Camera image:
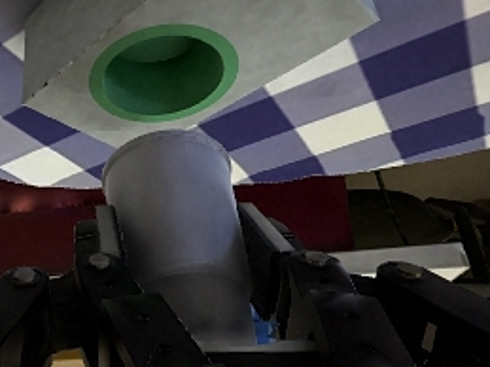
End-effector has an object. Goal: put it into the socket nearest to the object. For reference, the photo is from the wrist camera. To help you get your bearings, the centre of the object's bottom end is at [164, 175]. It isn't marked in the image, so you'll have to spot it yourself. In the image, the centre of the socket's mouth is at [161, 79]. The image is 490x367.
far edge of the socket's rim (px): [165, 114]

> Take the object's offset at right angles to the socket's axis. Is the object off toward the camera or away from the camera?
away from the camera

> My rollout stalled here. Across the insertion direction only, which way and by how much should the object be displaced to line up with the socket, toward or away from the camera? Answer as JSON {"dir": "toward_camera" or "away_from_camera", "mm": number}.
{"dir": "toward_camera", "mm": 4}
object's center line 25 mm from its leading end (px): [174, 233]

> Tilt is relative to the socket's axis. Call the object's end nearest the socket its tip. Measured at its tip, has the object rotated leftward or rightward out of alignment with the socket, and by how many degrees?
Leftward, 2.6°

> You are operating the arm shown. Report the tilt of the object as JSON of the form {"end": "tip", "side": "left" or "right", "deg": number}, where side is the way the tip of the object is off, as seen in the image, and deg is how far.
{"end": "tip", "side": "left", "deg": 2.6}

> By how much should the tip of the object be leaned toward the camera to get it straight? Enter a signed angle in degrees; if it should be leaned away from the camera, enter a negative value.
12.0°

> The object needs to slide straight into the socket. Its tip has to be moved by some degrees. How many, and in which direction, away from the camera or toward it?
12.0 degrees, toward the camera.

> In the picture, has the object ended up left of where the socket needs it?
Yes
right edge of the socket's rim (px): [224, 70]
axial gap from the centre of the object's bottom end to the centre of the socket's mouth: 39 mm
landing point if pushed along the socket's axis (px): [155, 87]
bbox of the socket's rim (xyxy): [101, 35, 224, 115]
